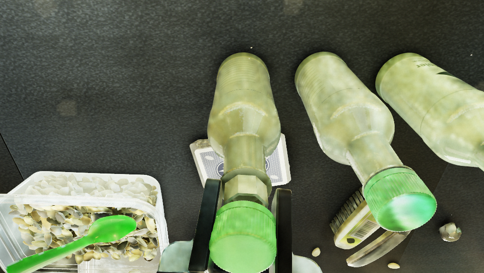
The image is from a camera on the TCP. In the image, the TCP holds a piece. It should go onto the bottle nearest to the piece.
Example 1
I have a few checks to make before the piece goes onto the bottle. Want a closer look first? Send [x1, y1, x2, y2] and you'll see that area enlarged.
[200, 160, 300, 260]
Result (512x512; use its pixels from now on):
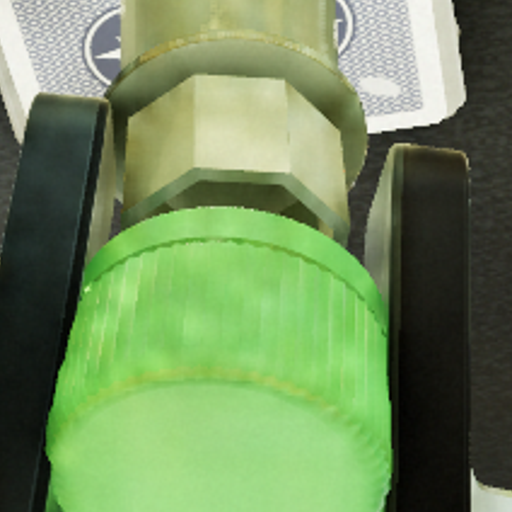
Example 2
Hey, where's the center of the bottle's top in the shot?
[231, 253]
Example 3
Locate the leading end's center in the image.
[229, 324]
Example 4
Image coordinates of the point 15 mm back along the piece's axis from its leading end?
[215, 479]
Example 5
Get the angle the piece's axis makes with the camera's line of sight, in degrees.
47°
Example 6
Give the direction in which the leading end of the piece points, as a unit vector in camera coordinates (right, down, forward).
[0.08, -0.51, 0.86]
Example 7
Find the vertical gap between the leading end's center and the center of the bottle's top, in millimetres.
7.8 mm
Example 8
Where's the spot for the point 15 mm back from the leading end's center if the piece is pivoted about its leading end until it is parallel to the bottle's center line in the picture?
[231, 484]
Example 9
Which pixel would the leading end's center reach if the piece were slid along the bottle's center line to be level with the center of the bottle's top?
[228, 252]
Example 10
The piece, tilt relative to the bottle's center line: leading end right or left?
right
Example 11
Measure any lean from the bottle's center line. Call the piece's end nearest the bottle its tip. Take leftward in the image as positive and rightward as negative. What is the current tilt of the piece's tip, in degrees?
-5°
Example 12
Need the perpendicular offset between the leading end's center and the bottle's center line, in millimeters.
0.3 mm
